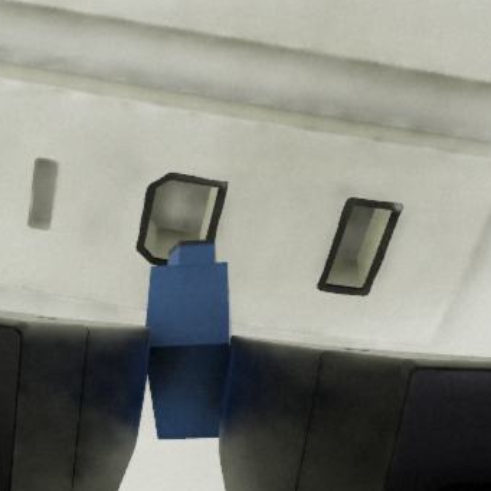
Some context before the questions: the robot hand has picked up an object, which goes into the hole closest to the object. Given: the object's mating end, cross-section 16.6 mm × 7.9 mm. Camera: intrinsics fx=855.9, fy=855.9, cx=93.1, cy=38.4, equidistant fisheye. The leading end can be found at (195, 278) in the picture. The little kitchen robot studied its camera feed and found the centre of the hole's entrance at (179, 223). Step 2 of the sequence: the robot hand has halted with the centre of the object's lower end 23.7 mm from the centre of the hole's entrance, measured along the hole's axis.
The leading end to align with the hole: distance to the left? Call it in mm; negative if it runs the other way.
3.3
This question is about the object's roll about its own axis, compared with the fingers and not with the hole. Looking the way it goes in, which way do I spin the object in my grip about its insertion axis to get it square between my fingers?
Clockwise
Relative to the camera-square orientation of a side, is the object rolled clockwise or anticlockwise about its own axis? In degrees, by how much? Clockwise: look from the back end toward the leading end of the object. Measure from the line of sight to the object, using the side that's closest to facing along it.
5° anticlockwise
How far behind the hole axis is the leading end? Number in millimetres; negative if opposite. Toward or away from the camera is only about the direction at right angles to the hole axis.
-5.6
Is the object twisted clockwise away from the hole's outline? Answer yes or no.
No
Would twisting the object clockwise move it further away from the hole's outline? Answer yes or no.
No
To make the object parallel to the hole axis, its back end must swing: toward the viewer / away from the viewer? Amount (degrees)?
1° toward
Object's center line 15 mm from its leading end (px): (193, 339)
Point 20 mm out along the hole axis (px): (175, 288)
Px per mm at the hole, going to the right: 5.1
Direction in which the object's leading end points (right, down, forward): [0.11, -0.42, 0.90]
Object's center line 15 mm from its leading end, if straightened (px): (192, 338)
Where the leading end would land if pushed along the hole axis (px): (197, 200)
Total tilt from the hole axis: 1°
